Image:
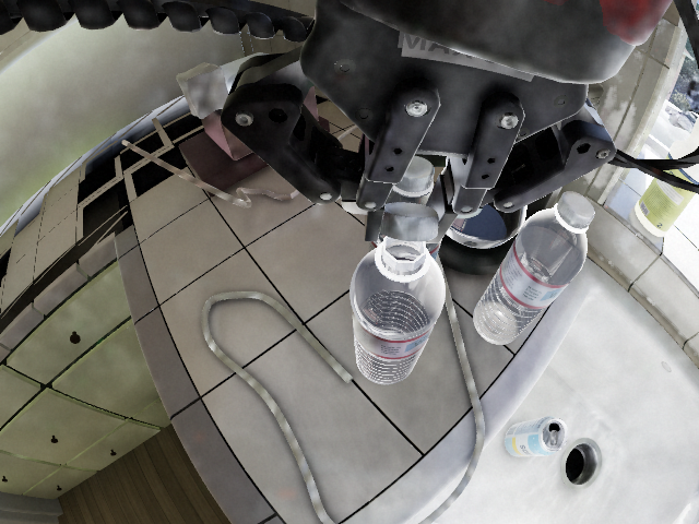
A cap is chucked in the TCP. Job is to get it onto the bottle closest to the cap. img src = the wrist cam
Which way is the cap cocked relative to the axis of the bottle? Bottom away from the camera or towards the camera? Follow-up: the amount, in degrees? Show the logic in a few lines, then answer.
Bottom at (407, 231)
10 mm back along its center line: (409, 211)
If it were straight, that would be at (409, 217)
The difference has a component of 6.9 px away from the camera
At about 1.44 px/mm, that's 6.9 / 1.44 = 4.8 mm
Its top leans asin(4.8 / 10) = 29° that way, so its bottom points towards the camera
Answer: Towards, 29 degrees
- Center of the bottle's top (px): (404, 245)
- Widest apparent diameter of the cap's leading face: 59 px
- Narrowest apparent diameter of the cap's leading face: 20 px
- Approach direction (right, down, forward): [0.05, 0.59, 0.81]
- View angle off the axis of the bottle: 40 degrees
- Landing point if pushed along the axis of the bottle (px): (405, 246)
